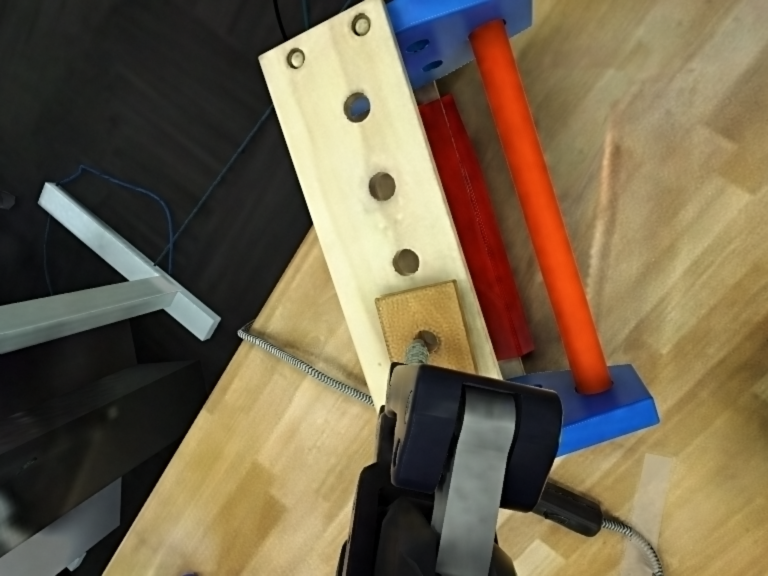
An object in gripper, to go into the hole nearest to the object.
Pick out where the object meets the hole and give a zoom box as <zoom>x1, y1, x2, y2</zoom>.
<zoom>380, 300, 480, 400</zoom>
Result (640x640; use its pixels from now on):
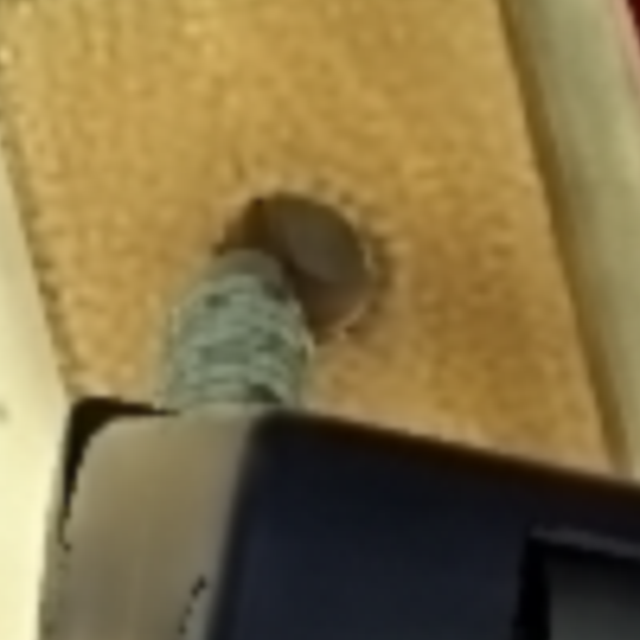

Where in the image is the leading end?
[245, 289]

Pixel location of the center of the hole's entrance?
[291, 273]

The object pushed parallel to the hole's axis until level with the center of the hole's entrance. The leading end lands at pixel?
[267, 262]

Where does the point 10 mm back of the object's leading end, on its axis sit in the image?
[237, 358]

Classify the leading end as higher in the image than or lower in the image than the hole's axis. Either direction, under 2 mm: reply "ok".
ok

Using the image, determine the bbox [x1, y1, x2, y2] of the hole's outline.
[214, 197, 369, 349]

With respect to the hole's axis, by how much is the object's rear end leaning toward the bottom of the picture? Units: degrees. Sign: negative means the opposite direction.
13.0

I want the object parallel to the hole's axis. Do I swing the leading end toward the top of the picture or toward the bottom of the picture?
down

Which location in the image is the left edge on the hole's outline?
[214, 266]

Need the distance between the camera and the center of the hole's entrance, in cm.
23.9 cm

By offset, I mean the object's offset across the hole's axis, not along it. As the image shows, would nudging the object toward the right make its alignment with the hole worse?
No

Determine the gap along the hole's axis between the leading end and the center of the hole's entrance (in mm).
7.5 mm
